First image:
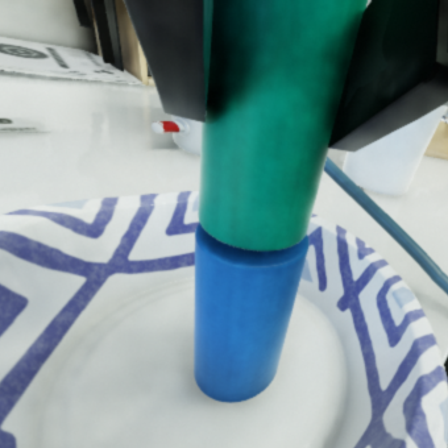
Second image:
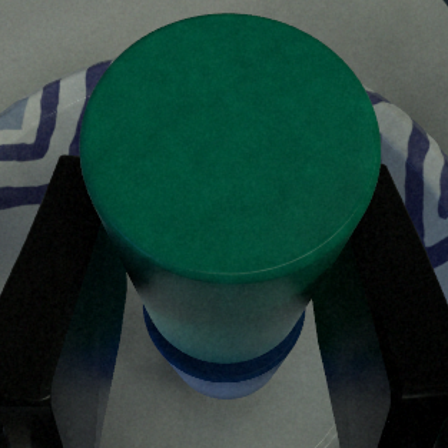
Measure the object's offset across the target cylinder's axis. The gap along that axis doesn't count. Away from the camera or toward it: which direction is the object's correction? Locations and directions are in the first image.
Toward the camera.
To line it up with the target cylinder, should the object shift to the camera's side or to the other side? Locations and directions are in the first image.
the camera's side
